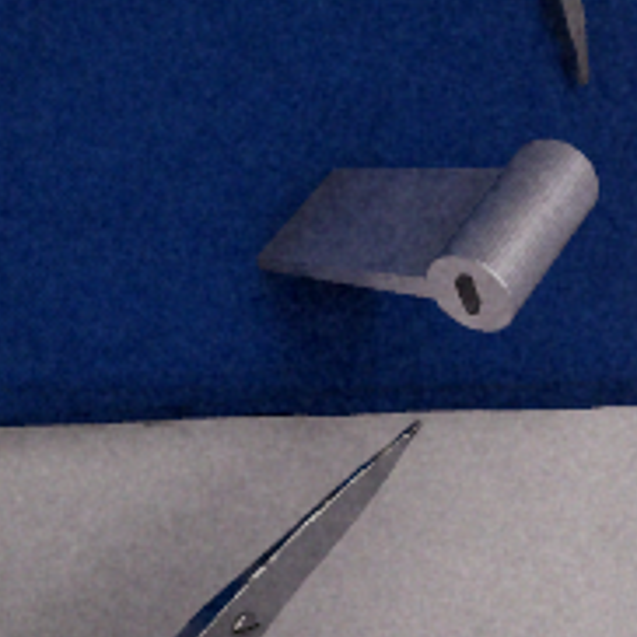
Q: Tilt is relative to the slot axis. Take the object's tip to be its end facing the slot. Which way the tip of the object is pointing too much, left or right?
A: It points too much to the right.

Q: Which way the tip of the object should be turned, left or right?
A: It should be turned to the left.

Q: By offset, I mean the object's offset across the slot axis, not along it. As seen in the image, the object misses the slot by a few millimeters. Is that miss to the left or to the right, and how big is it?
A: To the right, 6.3 mm

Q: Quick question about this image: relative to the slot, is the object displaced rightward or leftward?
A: It's displaced rightward.

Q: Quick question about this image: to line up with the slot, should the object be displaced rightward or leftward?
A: It should be displaced leftward.

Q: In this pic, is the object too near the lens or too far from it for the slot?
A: Too far
